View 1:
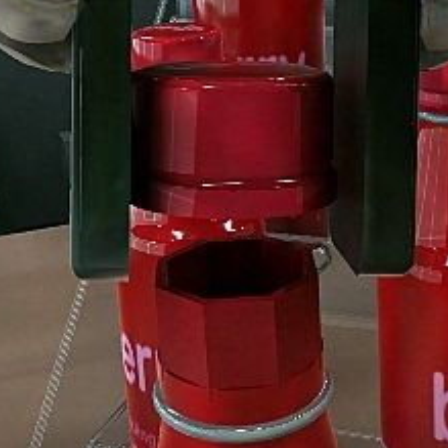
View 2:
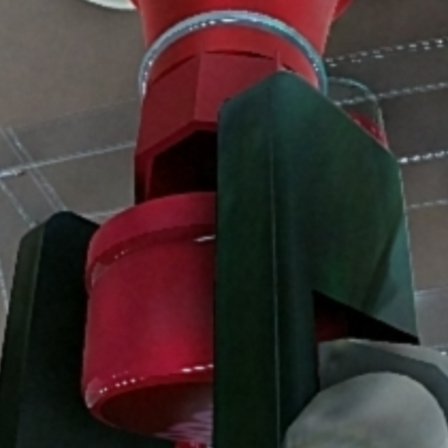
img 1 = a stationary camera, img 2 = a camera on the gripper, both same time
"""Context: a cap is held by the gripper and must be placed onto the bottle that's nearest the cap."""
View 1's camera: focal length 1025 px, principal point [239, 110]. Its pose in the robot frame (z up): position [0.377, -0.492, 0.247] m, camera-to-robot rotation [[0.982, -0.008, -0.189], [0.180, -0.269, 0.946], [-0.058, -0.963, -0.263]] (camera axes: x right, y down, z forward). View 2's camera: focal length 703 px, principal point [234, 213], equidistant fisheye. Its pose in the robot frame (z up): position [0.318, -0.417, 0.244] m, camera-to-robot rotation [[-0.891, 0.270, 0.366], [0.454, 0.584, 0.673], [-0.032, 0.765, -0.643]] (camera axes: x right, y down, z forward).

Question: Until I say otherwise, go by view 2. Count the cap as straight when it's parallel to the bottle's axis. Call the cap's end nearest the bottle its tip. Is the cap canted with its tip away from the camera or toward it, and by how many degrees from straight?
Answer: Tip toward the camera, 9°
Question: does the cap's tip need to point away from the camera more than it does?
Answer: yes
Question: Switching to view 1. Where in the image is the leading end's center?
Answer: [230, 194]
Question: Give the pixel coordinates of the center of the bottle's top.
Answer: [235, 267]
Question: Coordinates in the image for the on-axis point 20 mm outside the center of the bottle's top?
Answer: [226, 131]
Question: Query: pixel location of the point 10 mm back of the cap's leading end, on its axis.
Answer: [230, 122]
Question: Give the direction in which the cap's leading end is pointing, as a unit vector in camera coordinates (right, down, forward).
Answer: [-0.01, 0.99, 0.12]
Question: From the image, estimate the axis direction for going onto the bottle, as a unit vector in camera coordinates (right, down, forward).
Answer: [0.06, 0.96, 0.26]
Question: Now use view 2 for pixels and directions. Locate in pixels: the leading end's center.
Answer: [220, 264]
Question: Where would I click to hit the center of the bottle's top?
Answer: [226, 192]
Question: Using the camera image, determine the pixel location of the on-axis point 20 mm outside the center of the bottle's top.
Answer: [219, 337]
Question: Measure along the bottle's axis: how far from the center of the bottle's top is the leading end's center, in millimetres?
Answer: 11 mm
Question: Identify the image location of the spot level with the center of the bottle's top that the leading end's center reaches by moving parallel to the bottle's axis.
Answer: [225, 189]
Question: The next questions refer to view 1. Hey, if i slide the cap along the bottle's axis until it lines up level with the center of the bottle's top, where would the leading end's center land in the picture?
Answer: [234, 268]
